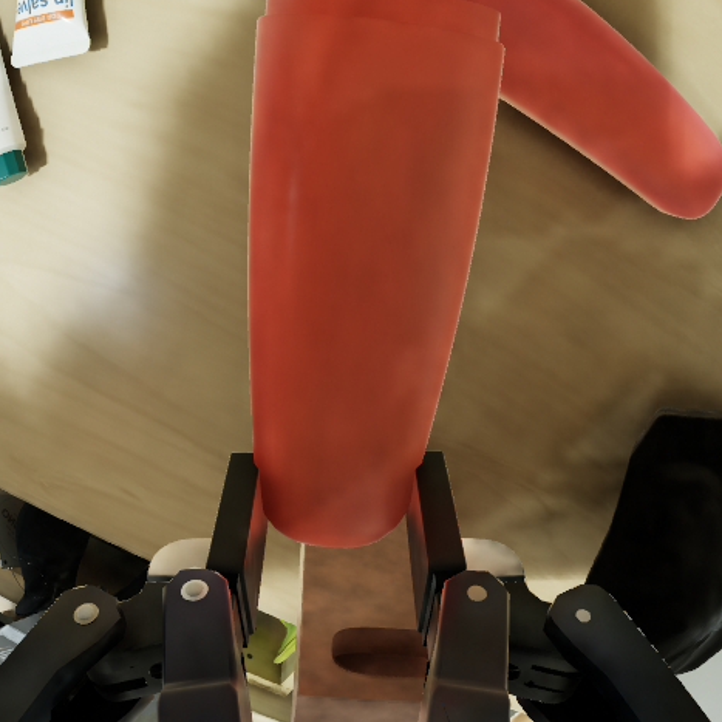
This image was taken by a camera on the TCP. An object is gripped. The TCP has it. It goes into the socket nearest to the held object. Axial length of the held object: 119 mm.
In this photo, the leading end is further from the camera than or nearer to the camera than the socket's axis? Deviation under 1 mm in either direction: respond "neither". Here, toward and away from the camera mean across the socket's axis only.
further
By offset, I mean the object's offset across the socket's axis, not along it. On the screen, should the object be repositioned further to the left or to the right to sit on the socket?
It should be repositioned further to the right.
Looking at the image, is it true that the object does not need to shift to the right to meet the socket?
No
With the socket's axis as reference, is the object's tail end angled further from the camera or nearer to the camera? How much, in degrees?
nearer, 4 degrees
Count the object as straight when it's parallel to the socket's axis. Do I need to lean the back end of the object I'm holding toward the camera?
No.
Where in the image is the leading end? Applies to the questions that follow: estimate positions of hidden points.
(328, 537)
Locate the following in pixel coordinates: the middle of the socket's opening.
(396, 651)
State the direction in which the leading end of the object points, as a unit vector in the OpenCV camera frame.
[-0.06, 0.80, 0.60]
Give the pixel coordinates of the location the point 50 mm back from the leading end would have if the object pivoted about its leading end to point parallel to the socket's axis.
(354, 342)
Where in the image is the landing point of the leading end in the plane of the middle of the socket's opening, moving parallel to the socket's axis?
(317, 617)
